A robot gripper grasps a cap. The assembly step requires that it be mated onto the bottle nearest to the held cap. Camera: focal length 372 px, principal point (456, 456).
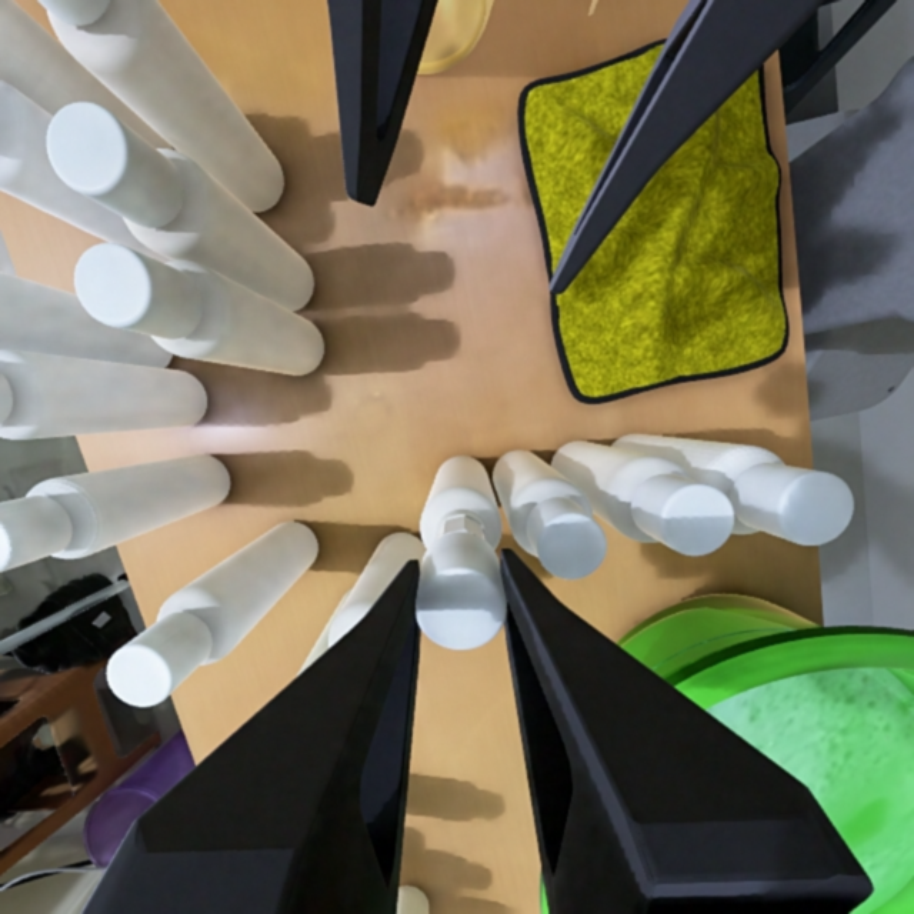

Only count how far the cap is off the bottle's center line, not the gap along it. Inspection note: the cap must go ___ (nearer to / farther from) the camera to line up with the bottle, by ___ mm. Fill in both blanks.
Farther from, 1.5 mm
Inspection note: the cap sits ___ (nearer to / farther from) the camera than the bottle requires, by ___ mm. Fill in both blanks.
Nearer to, 1.5 mm
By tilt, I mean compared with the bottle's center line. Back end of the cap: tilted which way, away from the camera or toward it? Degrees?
Away from the camera, 5°
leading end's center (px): (460, 567)
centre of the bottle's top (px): (460, 555)
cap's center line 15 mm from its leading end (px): (460, 594)
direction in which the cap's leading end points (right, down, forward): [0.00, -0.23, 0.97]
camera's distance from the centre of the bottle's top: 13.9 cm
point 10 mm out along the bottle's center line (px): (460, 567)
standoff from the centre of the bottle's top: 13.7 mm
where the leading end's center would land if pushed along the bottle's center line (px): (460, 551)
